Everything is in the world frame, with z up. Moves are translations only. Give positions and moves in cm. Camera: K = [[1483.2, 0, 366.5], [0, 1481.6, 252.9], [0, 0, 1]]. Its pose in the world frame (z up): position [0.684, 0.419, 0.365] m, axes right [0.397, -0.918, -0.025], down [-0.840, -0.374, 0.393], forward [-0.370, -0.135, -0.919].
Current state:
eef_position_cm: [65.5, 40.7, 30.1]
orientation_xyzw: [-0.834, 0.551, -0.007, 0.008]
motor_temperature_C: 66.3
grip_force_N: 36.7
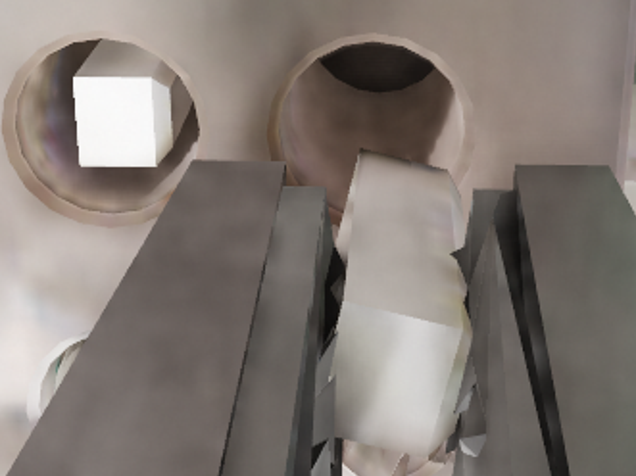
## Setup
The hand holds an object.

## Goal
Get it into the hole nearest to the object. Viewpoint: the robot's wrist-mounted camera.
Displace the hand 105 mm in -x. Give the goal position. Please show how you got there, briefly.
Now at [65.5, 40.7, 30.1]
Move by [-10.5, 0.0, 0.0]
x: 65.5 - 10.5 = 55.0
y: 40.7 + 0.0 = 40.7
z: 30.1 + 0.0 = 30.1
Answer: [55.0, 40.7, 30.1]

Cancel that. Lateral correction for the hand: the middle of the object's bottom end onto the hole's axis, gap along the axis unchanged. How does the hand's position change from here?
[0.0, 0.2, 0.0]
